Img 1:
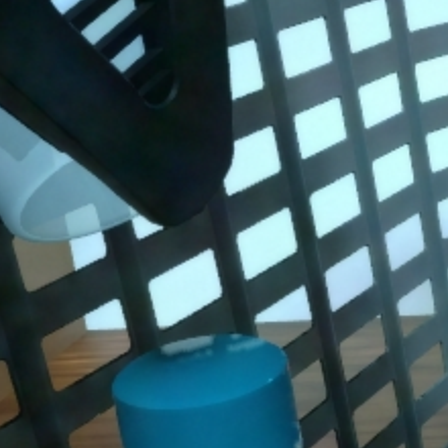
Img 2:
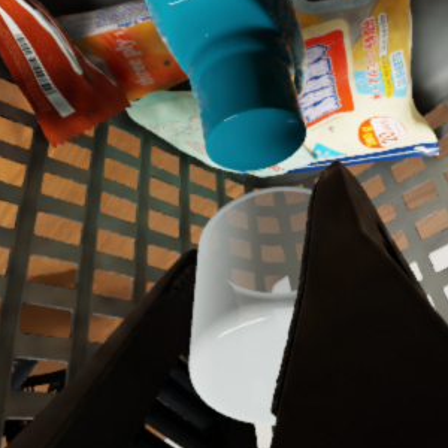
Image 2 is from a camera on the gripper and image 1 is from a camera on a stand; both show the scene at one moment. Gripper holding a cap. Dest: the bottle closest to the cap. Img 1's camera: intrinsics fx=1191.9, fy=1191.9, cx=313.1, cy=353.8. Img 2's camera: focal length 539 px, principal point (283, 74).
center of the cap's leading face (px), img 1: (120, 173)
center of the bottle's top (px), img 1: (198, 364)
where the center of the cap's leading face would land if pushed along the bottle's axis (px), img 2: (255, 130)
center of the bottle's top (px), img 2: (257, 144)
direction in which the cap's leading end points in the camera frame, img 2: [-0.08, -0.51, 0.86]
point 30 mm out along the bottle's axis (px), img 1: (161, 162)
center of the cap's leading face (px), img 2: (280, 245)
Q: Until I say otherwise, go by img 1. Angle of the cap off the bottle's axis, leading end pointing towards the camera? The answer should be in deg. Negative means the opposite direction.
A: -9
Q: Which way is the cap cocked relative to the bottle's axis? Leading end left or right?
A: right
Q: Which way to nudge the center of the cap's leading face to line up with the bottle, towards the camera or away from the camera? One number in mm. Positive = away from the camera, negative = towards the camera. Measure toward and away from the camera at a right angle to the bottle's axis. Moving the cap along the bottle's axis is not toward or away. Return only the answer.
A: 1.2
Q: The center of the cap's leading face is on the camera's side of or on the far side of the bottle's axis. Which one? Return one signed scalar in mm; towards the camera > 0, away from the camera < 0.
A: 1.2
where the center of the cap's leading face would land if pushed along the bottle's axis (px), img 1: (160, 375)
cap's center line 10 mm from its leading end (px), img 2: (284, 286)
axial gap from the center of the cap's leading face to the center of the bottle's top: 29.7 mm
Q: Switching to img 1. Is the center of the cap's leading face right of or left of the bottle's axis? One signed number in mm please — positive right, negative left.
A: -5.7
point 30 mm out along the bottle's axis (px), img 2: (281, 258)
